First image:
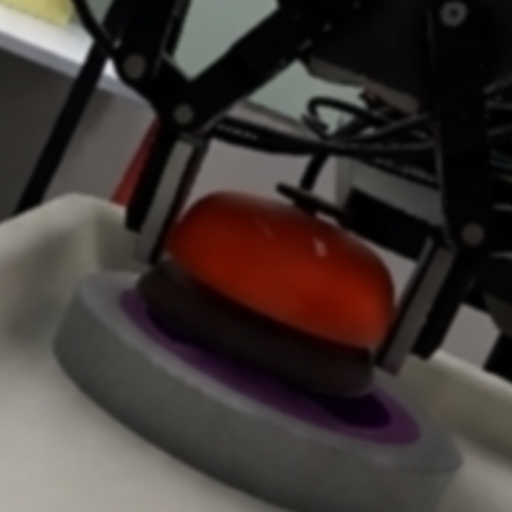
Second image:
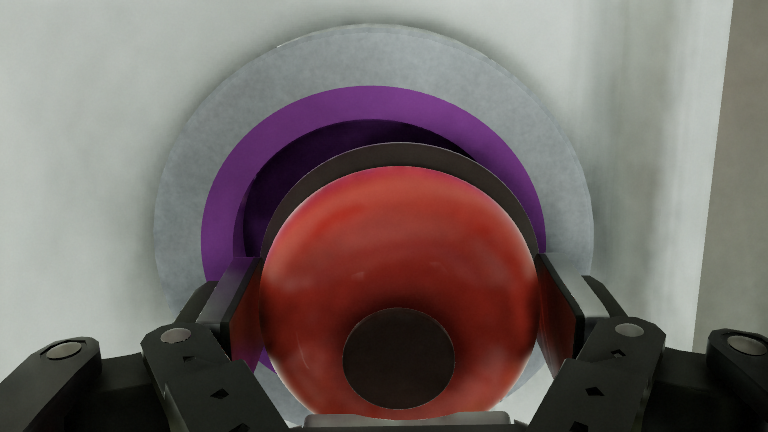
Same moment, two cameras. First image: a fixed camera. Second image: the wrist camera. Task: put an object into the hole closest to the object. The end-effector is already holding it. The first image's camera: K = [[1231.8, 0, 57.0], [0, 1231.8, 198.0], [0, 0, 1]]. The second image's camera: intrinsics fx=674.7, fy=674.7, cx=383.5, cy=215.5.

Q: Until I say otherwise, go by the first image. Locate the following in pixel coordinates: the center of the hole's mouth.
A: (267, 360)
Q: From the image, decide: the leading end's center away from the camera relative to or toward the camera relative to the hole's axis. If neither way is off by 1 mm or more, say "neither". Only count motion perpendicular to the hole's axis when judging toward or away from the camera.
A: away
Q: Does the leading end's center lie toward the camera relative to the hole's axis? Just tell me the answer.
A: no
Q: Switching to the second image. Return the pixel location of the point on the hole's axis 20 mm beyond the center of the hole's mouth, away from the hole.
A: (370, 287)
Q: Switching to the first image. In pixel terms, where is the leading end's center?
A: (250, 337)
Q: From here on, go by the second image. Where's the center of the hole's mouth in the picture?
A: (373, 255)
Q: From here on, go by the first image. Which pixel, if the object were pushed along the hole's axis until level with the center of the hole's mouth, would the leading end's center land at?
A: (245, 347)
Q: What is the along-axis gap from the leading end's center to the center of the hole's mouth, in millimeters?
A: 3.2 mm
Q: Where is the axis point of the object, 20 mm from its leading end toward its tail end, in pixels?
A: (278, 273)
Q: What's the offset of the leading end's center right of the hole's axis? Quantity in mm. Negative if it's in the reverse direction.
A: -6.9
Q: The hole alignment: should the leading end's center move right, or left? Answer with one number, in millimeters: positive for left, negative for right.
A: -6.9
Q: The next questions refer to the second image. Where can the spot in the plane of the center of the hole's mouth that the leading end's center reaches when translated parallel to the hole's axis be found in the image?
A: (399, 268)
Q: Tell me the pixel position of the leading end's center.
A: (399, 273)
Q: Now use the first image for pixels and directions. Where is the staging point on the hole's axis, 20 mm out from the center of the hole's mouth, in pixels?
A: (296, 296)
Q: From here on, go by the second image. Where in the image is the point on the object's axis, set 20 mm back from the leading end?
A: (401, 307)
